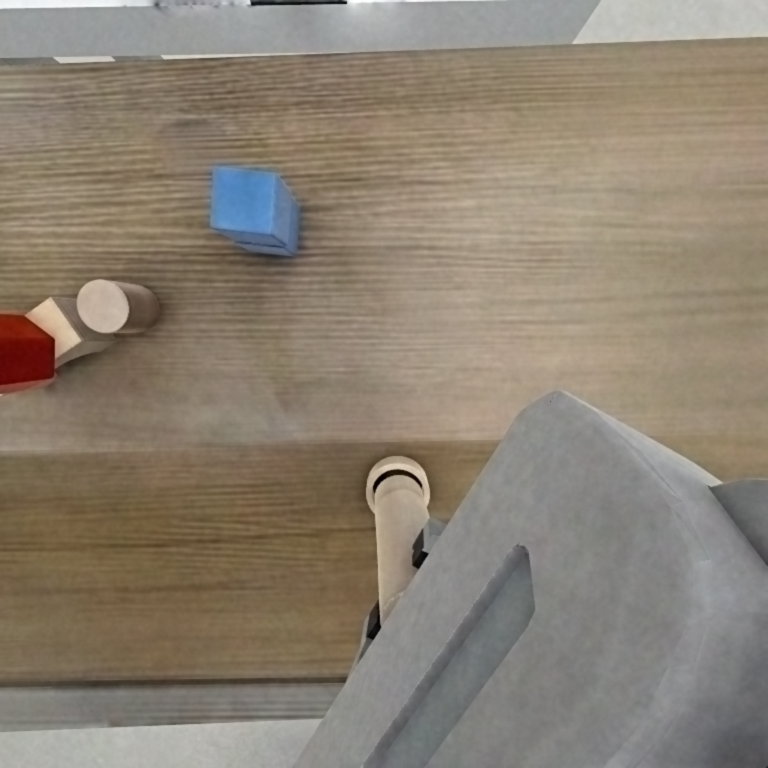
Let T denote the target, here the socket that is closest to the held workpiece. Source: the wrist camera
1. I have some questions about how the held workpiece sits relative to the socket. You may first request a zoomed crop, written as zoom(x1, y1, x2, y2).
zoom(330, 430, 490, 590)
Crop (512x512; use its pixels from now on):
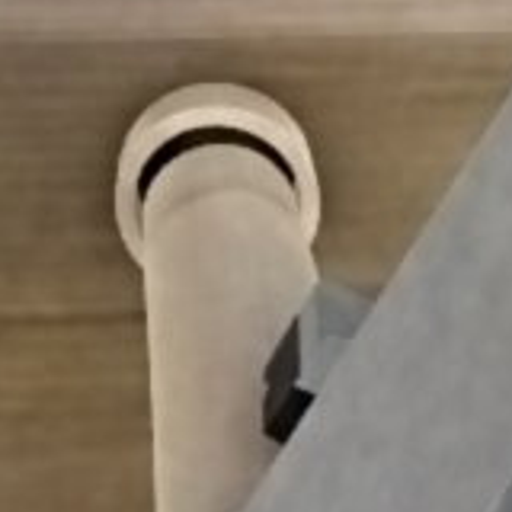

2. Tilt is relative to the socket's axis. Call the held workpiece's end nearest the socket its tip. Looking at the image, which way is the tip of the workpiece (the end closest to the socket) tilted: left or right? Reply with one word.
left

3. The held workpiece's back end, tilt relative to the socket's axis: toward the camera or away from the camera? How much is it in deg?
Away, 5 deg

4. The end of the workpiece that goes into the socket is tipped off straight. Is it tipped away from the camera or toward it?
toward

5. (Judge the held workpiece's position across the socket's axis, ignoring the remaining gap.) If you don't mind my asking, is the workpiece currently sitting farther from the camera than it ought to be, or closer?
closer

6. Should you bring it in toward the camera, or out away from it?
Out away from it
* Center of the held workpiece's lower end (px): (219, 213)
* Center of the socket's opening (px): (217, 205)
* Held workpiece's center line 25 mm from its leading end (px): (231, 291)
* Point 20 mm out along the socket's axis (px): (220, 254)
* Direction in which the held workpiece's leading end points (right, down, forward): [-0.04, -0.24, 0.97]
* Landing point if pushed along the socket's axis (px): (218, 195)
